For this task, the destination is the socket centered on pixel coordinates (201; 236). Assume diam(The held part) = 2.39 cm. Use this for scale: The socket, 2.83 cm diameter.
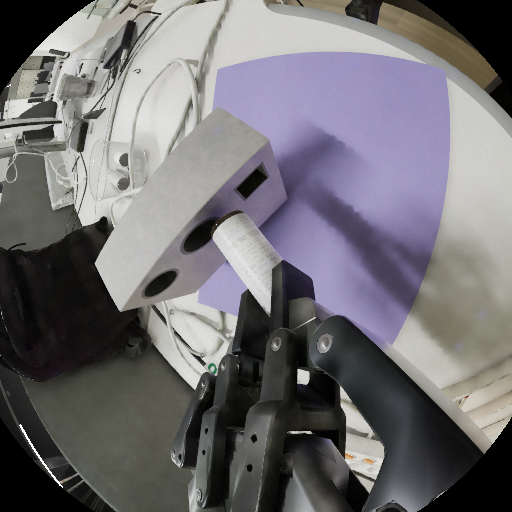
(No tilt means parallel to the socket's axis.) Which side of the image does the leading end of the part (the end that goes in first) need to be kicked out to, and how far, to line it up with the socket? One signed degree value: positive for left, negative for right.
6°
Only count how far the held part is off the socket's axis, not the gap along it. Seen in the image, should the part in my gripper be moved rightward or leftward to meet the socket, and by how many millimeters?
Leftward, 16.6 mm
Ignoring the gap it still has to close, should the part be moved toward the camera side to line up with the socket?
No
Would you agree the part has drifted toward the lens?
Yes
